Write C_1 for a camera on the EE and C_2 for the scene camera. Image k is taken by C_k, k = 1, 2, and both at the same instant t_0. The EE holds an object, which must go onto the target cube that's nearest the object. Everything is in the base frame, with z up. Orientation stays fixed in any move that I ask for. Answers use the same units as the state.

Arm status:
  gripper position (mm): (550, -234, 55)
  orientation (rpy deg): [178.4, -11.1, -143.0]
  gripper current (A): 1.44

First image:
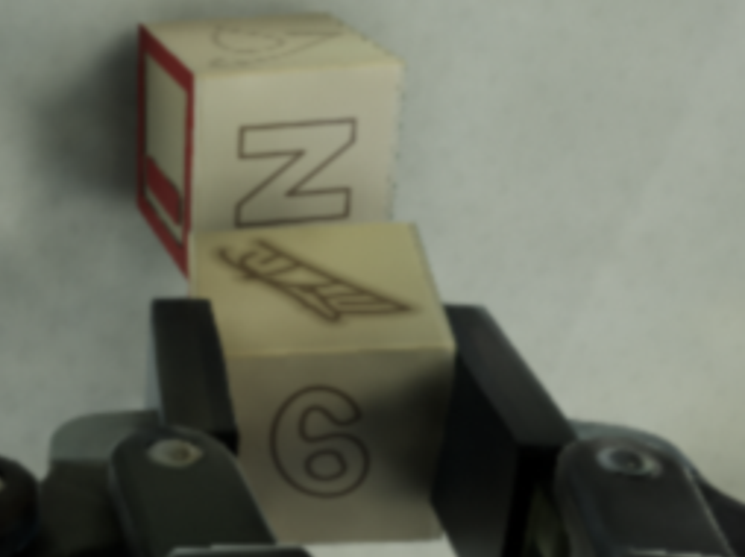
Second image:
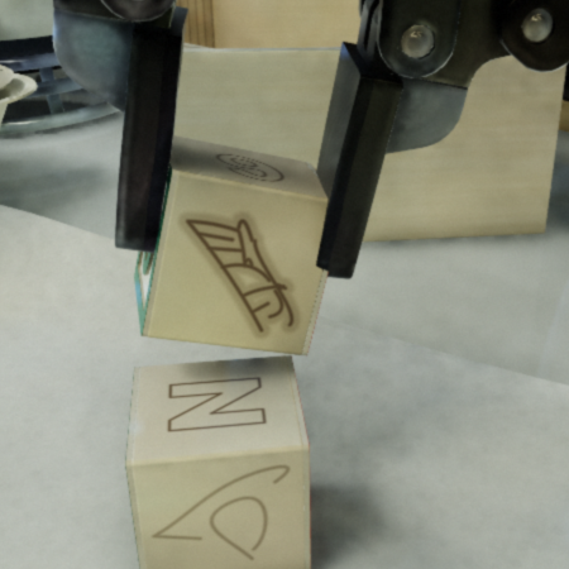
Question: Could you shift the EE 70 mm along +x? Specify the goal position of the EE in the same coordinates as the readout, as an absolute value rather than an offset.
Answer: (620, -234, 55)
